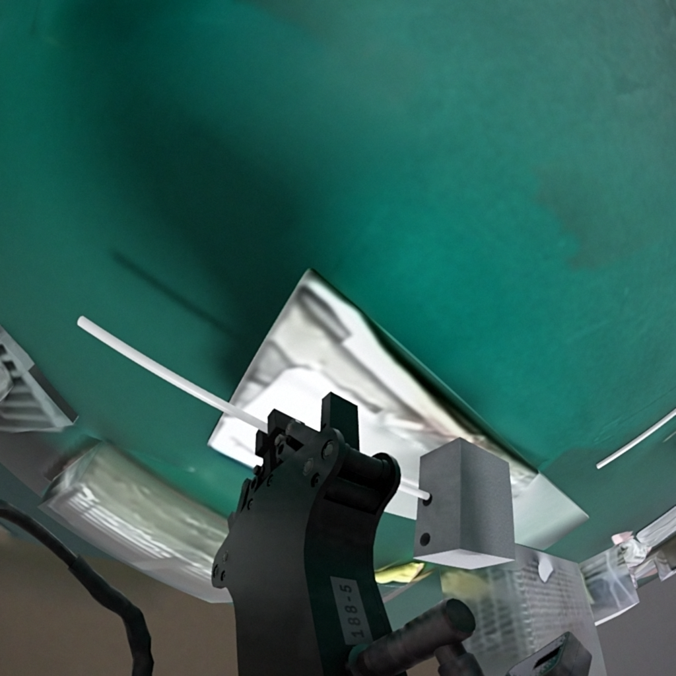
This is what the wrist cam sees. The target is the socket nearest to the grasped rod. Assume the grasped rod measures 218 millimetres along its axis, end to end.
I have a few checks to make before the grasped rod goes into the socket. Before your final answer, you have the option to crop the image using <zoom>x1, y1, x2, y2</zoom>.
<zoom>370, 430, 470, 530</zoom>
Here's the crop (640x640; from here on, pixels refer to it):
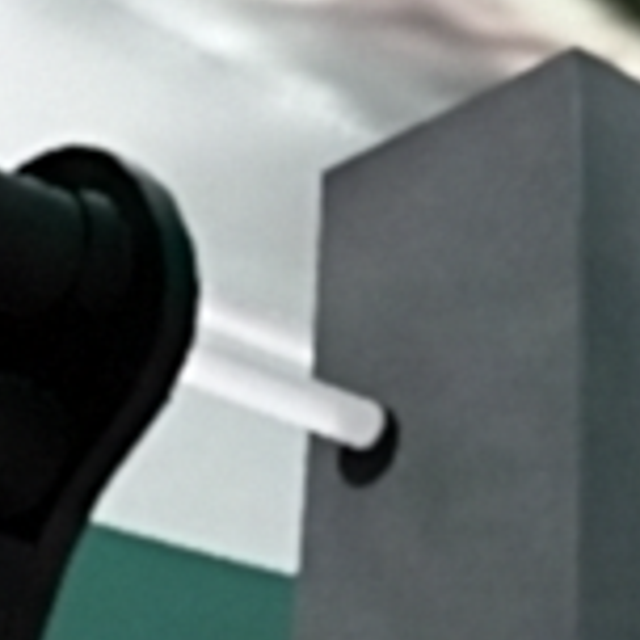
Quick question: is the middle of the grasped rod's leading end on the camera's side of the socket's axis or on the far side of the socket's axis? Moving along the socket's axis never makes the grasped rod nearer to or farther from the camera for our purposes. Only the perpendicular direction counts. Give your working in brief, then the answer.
Leading end at (368, 425), socket at (368, 447)
Gap along the axis ≈ 3.2 mm
Pushed straight in, it lands at (390, 433)
Its miss has a component of 15.1 px towards the camera
Scale that way ≈ 6.31 px/mm
Offset = 15.1 / 6.31 = 2.4 mm
Answer: Camera's side
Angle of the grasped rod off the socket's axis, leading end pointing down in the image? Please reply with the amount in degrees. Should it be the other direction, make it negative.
0
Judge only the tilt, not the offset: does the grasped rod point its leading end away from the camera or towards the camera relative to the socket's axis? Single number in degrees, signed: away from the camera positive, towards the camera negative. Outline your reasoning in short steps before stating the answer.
Leading end at (368, 425)
10 mm back along its center line: (302, 401)
If it were straight, that would be at (297, 398)
The difference has a component of 5.3 px towards the camera
At about 6.28 px/mm, that's 5.3 / 6.28 = 0.8 mm
Its rear end leans asin(0.8 / 10) = 5° that way, so its leading end points away from the camera
Answer: +5
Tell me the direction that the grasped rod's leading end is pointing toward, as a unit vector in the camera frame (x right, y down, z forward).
[0.79, 0.50, 0.35]
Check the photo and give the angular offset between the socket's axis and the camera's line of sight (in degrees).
49°
